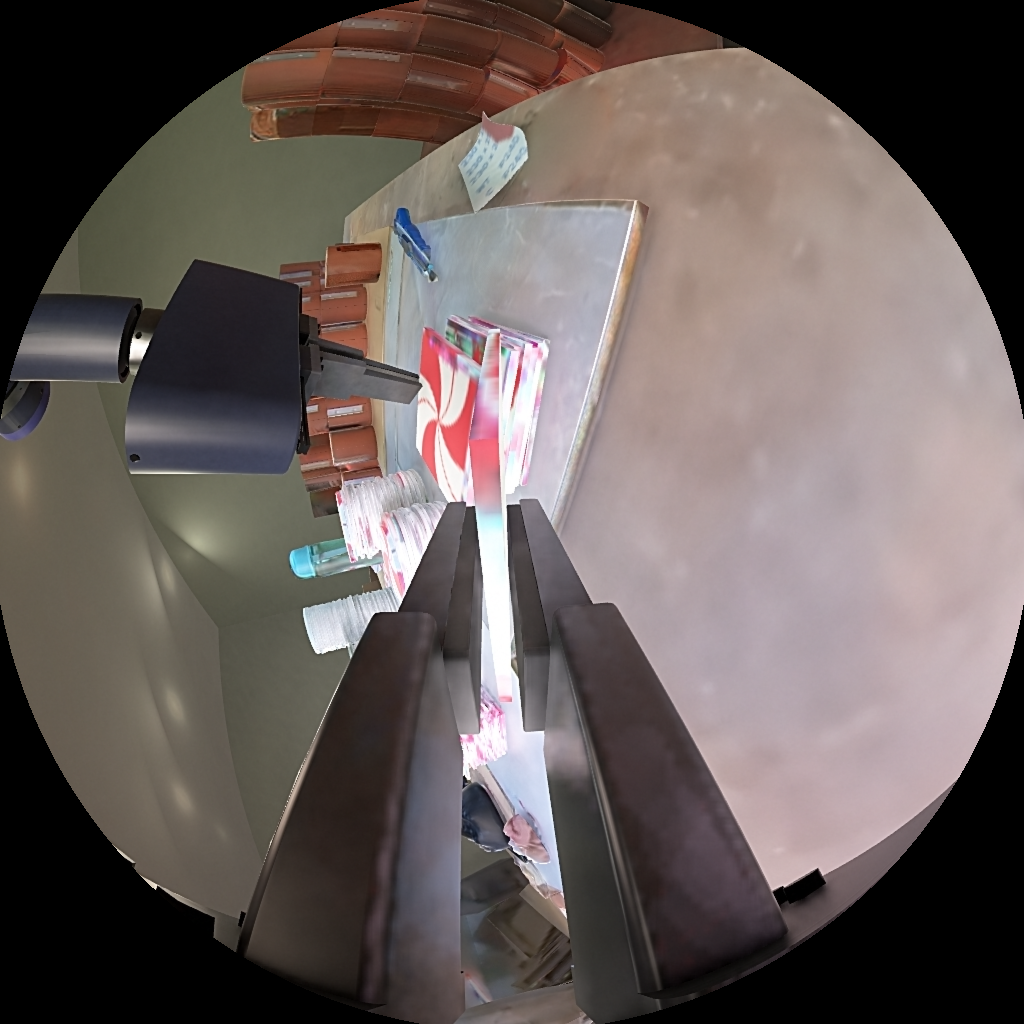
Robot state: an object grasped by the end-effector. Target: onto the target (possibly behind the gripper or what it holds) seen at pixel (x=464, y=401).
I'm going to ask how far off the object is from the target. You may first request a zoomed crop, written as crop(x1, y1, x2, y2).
crop(310, 280, 670, 640)
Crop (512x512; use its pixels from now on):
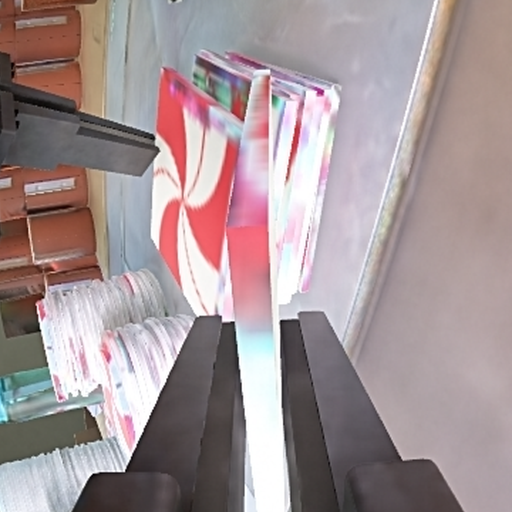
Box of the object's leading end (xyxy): [158, 66, 259, 349]
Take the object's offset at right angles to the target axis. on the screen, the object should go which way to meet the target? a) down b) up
b
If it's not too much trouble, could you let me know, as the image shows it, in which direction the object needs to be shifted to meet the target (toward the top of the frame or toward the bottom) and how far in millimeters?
Toward the top of the frame, 11.1 mm
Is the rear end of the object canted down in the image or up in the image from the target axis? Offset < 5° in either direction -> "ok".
ok
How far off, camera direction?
10.5 mm too close to the camera.
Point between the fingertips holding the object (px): (146, 155)
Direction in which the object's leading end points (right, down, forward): [0.86, -0.20, 0.47]
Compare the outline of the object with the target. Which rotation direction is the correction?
Counterclockwise
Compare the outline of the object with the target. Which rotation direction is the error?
Clockwise
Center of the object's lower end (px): (194, 198)
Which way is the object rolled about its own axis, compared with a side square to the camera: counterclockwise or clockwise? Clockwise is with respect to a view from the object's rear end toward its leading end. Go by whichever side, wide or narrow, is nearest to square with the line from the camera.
Clockwise
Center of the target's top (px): (220, 172)
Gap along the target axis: 18.4 mm
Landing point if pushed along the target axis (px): (231, 194)
